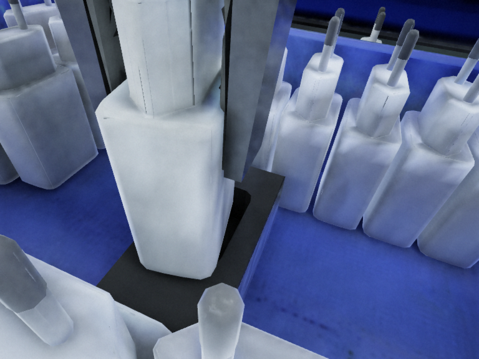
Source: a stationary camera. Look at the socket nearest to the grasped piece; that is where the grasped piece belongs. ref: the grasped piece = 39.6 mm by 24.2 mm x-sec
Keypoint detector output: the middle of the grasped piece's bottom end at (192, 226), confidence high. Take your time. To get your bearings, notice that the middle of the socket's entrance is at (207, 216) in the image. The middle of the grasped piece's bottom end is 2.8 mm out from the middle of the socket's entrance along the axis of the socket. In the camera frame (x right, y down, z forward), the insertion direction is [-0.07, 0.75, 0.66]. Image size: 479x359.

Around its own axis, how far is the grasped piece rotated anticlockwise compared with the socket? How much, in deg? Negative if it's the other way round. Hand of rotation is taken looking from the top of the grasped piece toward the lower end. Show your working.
Across its lower end, its midline runs from (159, 220) to (225, 232)
Matched to the socket, that would run from (162, 215) to (223, 238)
So it's rolled about 12° anticlockwise
So: 12
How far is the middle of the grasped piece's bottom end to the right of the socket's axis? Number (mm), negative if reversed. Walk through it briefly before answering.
Lower end at (192, 226), socket at (207, 216)
Gap along the axis ≈ 2.8 mm
Pushed straight in, it lands at (192, 231)
Its miss has a component of 15.3 px to the left
Scale that way ≈ 2.71 px/mm
Offset = 15.3 / 2.71 = 5.6 mm
So: -5.6
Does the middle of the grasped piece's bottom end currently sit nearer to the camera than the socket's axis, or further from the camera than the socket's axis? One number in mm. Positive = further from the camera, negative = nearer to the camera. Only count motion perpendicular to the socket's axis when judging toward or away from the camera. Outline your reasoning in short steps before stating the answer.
Lower end at (192, 226), socket at (207, 216)
Gap along the axis ≈ 2.8 mm
Pushed straight in, it lands at (192, 231)
Its miss has a component of 14.2 px nearer to the camera
Scale that way ≈ 2.08 px/mm
Offset = 14.2 / 2.08 = 6.8 mm
So: -6.8
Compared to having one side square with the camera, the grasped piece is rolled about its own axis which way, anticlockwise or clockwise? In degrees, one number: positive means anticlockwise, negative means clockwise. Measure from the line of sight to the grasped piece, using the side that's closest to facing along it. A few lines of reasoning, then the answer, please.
Across its lower end, its midline runs from (159, 220) to (225, 232)
Square to the camera, that would run from (157, 229) to (225, 223)
So it's rolled about 20° clockwise
So: -20
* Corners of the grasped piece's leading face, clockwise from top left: (177, 183), (235, 193), (211, 284), (135, 269)
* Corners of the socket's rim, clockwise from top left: (202, 176), (254, 193), (214, 271), (148, 245)
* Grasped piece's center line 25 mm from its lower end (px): (188, 174)
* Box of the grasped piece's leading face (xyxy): [135, 183, 235, 284]
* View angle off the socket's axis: 41°
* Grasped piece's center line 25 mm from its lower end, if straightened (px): (188, 173)
